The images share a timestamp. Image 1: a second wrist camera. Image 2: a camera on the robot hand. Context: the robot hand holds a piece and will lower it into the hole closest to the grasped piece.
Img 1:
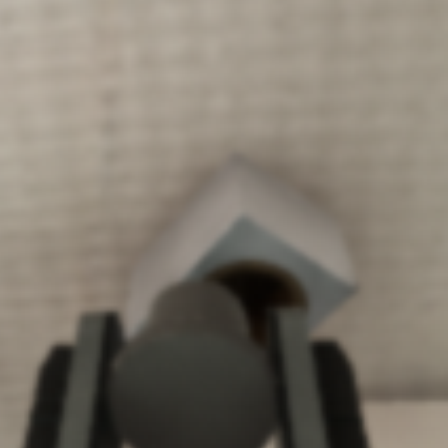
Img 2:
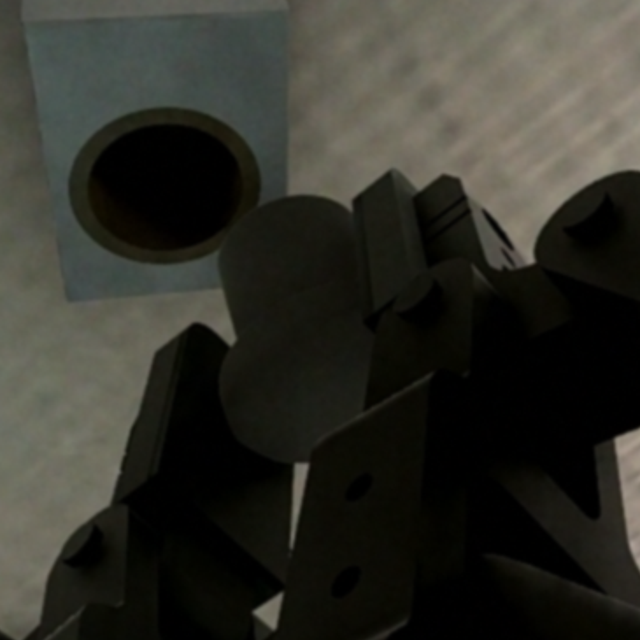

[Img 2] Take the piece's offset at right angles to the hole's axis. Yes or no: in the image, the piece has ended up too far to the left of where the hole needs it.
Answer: No
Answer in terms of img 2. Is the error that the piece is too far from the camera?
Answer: Yes
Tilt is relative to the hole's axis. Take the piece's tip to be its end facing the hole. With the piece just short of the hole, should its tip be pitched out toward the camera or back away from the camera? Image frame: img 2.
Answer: Back away from the camera
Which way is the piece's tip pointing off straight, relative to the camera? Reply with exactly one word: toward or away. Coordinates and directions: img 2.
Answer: toward
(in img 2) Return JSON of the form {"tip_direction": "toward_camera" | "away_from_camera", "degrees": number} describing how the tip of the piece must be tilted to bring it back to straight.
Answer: {"tip_direction": "away_from_camera", "degrees": 7}
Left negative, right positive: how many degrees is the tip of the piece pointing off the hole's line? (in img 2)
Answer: -5°
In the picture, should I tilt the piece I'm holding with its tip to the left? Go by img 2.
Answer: No
